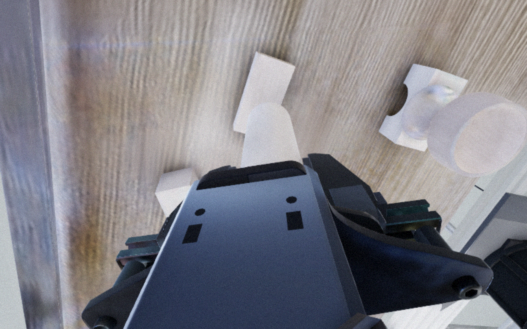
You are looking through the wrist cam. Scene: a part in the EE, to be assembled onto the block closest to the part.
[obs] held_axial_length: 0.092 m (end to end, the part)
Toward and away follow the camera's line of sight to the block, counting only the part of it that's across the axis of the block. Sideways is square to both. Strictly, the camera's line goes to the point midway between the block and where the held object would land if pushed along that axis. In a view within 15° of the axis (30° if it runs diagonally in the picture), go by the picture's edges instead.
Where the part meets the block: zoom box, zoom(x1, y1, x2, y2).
zoom(190, 0, 400, 210)
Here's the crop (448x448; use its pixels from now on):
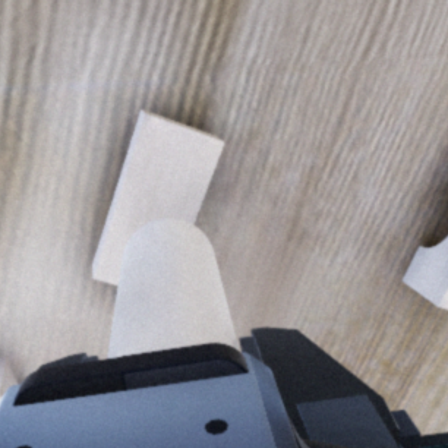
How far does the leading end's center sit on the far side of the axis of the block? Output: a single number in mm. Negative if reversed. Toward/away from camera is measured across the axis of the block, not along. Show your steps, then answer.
Leading end at [168, 263], block at [156, 213]
Gap along the axis ≈ 28.9 mm
Pushed straight on, it lands at [158, 237]
Its miss has a component of 22.4 px away from the camera
Scale that way ≈ 2.71 px/mm
Offset = 22.4 / 2.71 = 8.3 mm
Final answer: +8.3
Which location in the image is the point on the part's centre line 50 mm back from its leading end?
[172, 335]
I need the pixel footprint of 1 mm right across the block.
2.8
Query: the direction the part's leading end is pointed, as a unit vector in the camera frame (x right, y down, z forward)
[0.00, -0.48, 0.88]
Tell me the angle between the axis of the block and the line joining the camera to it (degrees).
16°
